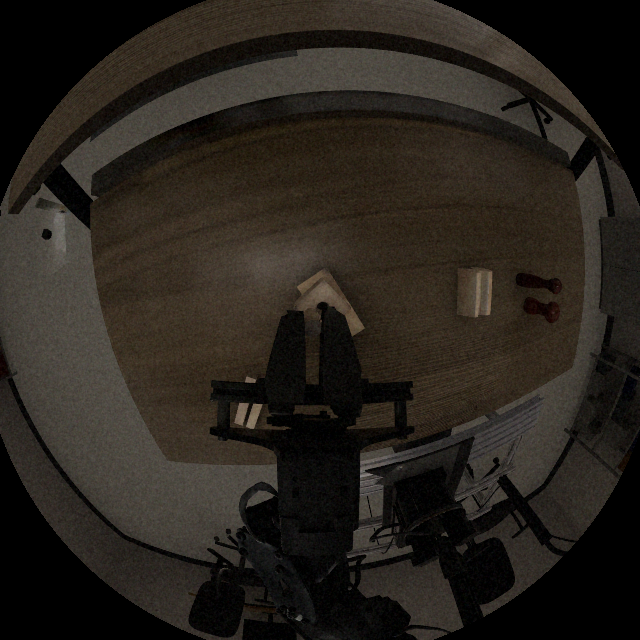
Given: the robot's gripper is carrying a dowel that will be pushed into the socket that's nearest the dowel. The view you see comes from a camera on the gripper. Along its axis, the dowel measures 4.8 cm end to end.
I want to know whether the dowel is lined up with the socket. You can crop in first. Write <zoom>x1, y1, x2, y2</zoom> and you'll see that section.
<zoom>260, 280, 360, 380</zoom>
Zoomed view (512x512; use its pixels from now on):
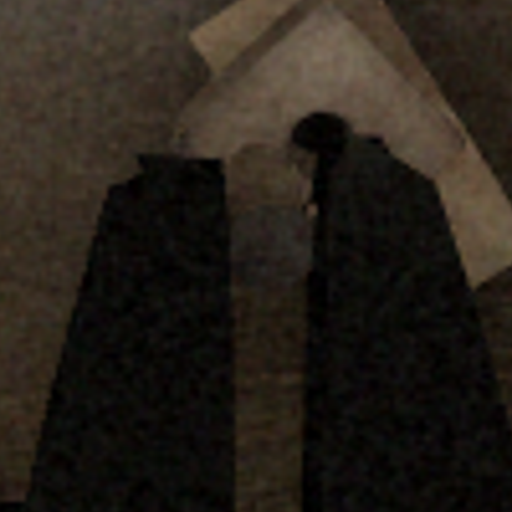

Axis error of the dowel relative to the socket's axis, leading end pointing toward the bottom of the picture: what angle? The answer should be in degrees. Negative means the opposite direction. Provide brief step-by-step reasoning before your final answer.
Leading end at (259, 175)
30 mm back along its center line: (265, 215)
If it were straight, that would be at (261, 234)
The difference has a component of 18.5 px toward the top of the picture
At about 8.46 px/mm, that's 18.5 / 8.46 = 2.2 mm
Its back end leans asin(2.2 / 30) = 4° that way, so its leading end points toward the bottom of the picture
Answer: 4

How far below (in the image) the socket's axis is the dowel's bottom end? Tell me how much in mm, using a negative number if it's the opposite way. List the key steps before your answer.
Leading end at (259, 175), socket at (322, 146)
Gap along the axis ≈ 0.7 mm
Pushed straight in, it lands at (259, 174)
Its miss has a component of 27.3 px toward the bottom of the picture
Scale that way ≈ 7.05 px/mm
Offset = 27.3 / 7.05 = 3.9 mm
Answer: 3.9
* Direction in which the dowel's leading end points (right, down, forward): [-0.06, -0.17, 0.98]
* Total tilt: 4 degrees
